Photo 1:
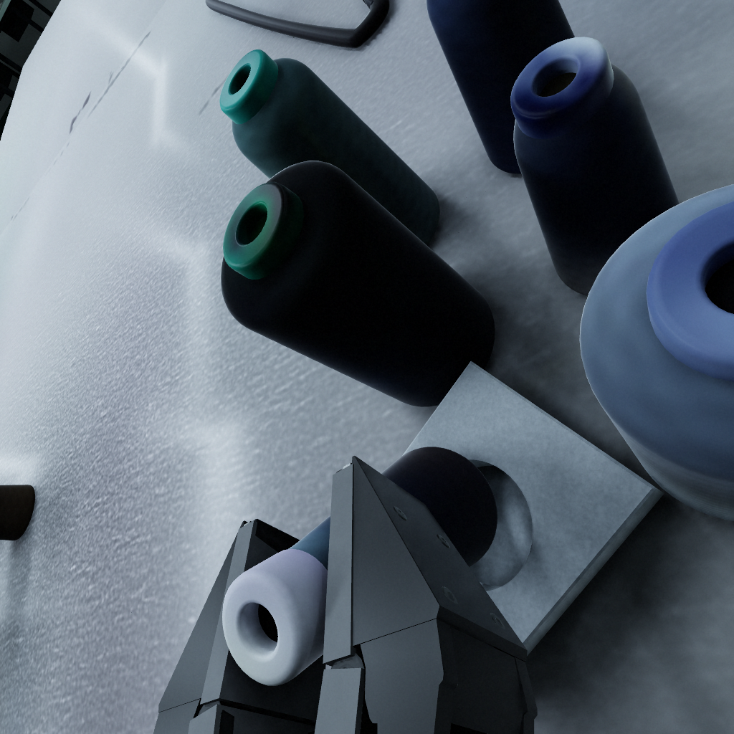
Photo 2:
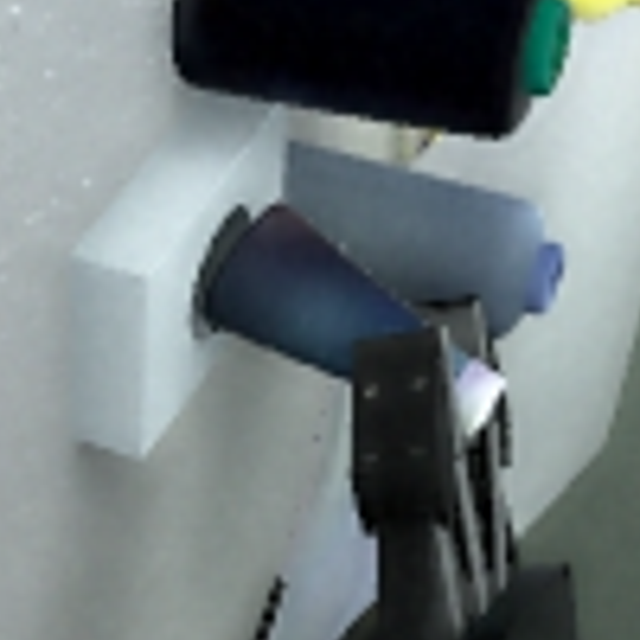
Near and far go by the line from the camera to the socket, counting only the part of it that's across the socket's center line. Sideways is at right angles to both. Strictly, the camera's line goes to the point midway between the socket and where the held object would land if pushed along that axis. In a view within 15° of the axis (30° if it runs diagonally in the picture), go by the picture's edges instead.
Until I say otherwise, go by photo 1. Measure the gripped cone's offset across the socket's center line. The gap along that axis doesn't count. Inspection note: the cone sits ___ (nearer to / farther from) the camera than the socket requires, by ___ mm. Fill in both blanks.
Farther from, 9 mm

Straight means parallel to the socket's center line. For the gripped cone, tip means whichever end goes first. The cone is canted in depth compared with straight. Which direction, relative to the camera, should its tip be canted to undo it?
Toward the camera

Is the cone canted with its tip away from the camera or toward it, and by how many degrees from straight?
Tip away from the camera, 7°

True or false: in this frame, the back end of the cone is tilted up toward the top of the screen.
False

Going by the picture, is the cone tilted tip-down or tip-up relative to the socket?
tip-up

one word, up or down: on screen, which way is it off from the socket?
up

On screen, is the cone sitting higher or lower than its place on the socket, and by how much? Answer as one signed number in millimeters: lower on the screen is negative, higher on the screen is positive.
+5 mm
